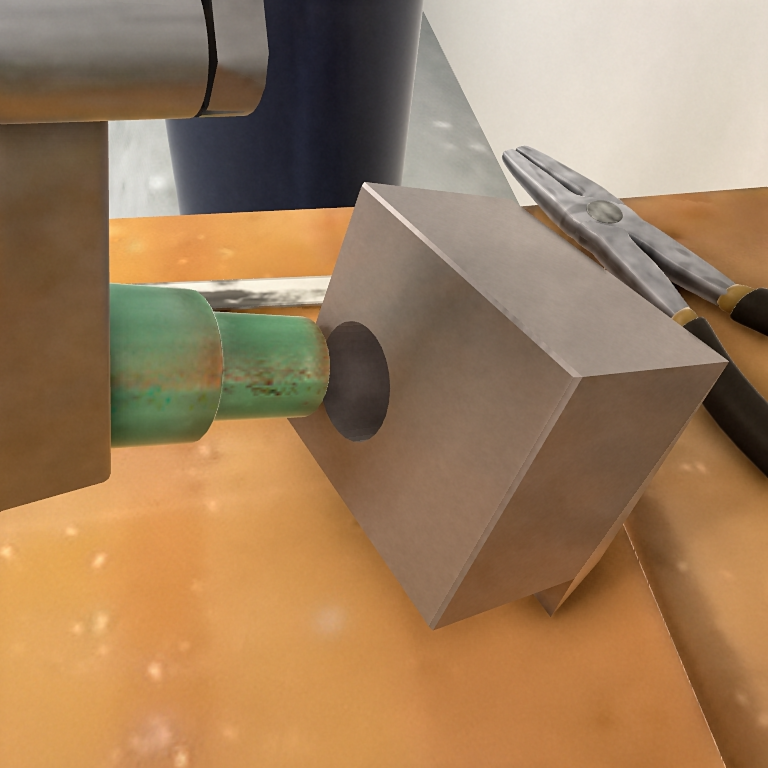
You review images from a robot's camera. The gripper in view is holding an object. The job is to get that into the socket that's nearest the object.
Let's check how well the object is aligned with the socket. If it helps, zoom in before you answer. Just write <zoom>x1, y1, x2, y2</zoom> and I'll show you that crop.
<zoom>80, 170, 510, 600</zoom>
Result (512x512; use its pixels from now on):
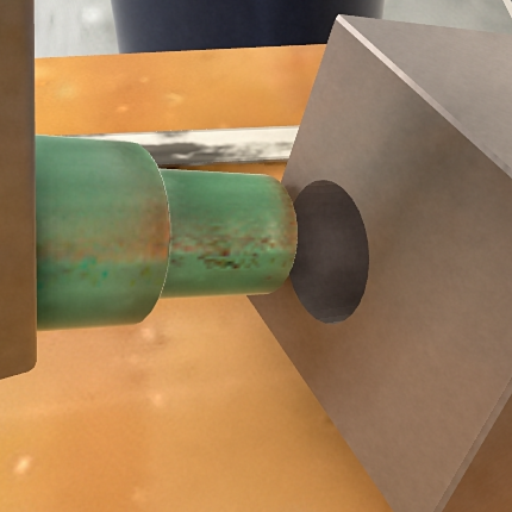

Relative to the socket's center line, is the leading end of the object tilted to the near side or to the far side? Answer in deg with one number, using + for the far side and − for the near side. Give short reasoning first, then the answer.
Leading end at (265, 234)
30 mm back along its center line: (92, 234)
If it were straight, that would be at (89, 246)
The difference has a component of 2.8 px to the near side
At about 2.48 px/mm, that's 2.8 / 2.48 = 1.1 mm
Its tail end leans asin(1.1 / 30) = 2° that way, so its leading end points to the far side
=> 2

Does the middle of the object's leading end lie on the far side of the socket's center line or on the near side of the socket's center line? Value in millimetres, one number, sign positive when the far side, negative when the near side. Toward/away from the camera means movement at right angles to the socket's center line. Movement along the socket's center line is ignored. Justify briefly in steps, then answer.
Leading end at (265, 234), socket at (324, 252)
Gap along the axis ≈ 5.4 mm
Pushed straight in, it lands at (292, 232)
Its miss has a component of 30.1 px to the far side
Scale that way ≈ 3.34 px/mm
Offset = 30.1 / 3.34 = 9.0 mm
=> 9.0
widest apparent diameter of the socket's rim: 144 px
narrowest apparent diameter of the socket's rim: 82 px
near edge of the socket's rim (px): (368, 249)
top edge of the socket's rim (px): (318, 179)
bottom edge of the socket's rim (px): (330, 324)
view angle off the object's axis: 57°
